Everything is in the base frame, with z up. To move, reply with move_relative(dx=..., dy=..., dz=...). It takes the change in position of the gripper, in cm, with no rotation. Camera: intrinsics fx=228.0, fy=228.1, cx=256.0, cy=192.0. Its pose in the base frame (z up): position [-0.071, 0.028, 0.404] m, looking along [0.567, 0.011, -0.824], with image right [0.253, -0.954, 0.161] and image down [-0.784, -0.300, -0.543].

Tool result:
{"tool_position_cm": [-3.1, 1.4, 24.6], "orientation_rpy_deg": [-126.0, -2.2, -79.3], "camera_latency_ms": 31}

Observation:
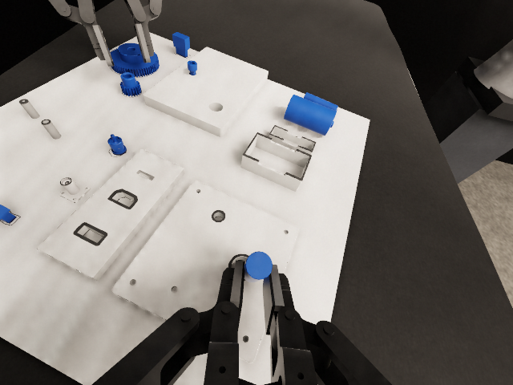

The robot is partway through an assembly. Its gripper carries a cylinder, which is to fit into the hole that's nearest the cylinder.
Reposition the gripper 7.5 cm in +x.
move_relative(dx=7.5, dy=0.0, dz=0.0)
